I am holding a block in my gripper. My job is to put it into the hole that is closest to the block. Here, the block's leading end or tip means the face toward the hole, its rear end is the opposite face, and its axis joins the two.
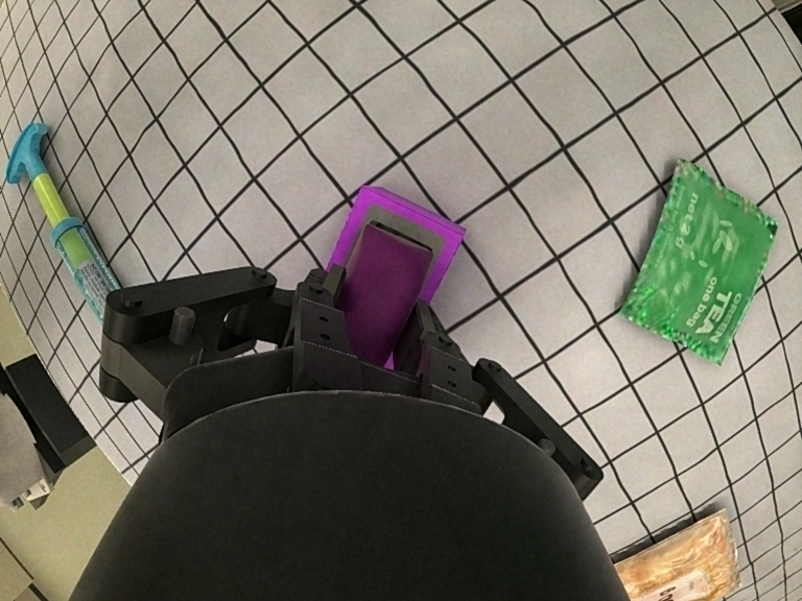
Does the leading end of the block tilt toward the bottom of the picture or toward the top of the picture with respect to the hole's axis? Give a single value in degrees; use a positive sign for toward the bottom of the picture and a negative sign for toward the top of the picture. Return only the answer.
0
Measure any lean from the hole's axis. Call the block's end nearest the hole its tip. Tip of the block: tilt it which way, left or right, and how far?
16° to the right
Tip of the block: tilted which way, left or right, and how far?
16° to the left
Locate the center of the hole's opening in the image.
(374, 293)
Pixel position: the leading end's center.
(369, 298)
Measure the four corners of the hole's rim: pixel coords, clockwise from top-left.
(371, 218), (434, 249), (378, 362), (321, 333)
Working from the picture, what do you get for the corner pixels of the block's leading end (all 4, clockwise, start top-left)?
(365, 221), (429, 249), (374, 367), (313, 344)
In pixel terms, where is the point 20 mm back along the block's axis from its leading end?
(370, 310)
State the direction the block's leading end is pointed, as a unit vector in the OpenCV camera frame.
[-0.09, -0.25, 0.96]
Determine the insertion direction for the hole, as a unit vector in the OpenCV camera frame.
[0.18, -0.25, 0.95]
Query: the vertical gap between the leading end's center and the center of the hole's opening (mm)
11.9 mm
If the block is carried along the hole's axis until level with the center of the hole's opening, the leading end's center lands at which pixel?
(375, 292)
